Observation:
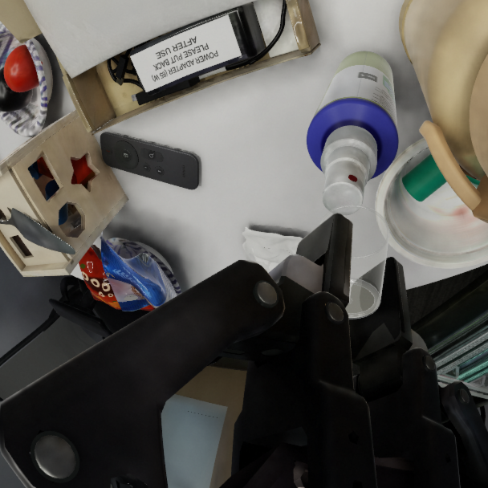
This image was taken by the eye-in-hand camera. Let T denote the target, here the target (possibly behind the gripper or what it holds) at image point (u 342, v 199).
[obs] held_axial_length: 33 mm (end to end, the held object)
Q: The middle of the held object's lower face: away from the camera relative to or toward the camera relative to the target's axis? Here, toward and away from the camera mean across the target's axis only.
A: away
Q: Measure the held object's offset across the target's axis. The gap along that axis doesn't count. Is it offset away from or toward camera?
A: Away
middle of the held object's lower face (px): (354, 232)
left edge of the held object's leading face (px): (318, 227)
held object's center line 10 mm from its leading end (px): (352, 250)
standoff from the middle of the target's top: 17.5 mm
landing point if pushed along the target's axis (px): (356, 205)
